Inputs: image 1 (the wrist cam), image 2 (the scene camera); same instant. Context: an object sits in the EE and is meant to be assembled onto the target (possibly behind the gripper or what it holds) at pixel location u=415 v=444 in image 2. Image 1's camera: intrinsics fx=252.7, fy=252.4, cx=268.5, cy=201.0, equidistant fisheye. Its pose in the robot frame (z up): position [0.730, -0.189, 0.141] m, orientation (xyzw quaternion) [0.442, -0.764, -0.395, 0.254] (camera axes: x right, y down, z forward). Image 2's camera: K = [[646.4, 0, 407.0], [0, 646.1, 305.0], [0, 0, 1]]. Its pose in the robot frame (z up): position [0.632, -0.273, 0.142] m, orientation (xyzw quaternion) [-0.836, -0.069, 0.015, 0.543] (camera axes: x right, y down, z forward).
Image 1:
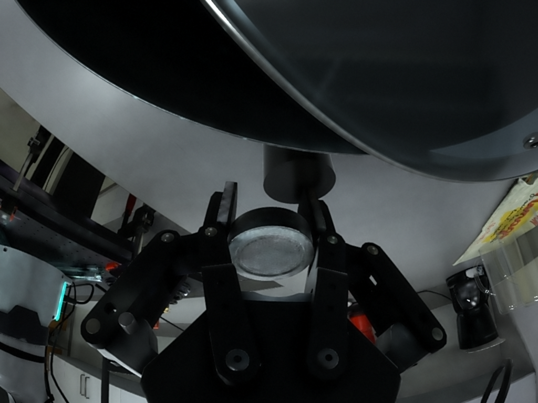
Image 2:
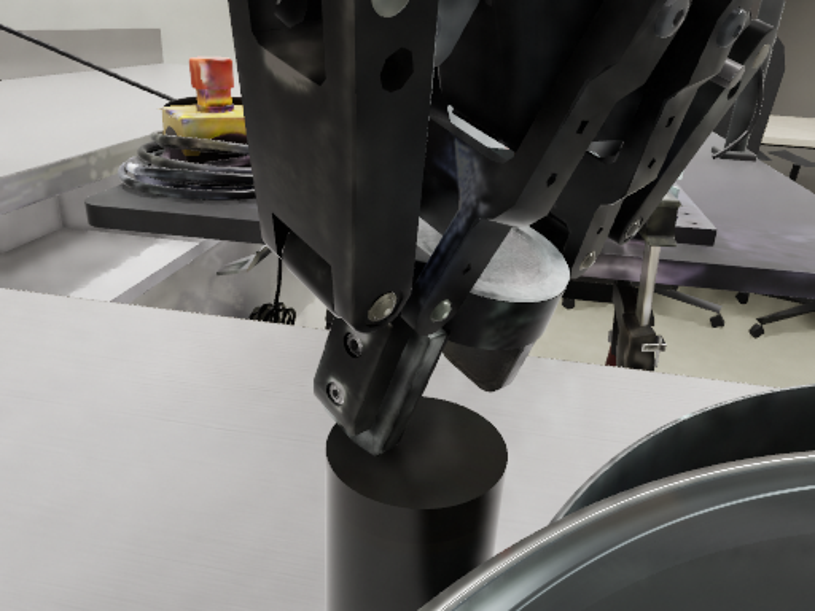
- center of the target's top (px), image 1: (300, 184)
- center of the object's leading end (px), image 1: (269, 237)
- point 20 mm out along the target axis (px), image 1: (304, 215)
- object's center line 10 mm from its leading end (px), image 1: (270, 253)
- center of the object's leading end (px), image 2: (462, 291)
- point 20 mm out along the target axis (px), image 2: (421, 366)
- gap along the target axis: 30.6 mm
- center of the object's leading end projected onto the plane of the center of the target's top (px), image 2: (451, 406)
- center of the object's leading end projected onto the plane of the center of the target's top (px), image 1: (267, 187)
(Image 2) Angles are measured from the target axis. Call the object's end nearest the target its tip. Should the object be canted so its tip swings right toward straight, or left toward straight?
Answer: Right
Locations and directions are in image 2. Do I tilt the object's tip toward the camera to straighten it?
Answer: Yes.
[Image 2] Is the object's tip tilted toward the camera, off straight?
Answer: No.
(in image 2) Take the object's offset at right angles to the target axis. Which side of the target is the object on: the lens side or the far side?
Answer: the far side
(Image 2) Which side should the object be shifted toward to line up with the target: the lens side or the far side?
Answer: the lens side
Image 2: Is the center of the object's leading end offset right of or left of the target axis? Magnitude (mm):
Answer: 7.6 mm right
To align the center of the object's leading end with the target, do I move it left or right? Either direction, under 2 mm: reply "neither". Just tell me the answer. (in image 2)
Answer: left
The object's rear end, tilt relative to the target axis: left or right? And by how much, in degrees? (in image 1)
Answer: 1° right
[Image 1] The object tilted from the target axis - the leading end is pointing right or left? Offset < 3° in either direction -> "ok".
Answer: ok
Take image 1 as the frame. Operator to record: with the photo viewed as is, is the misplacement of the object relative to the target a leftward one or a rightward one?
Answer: Leftward
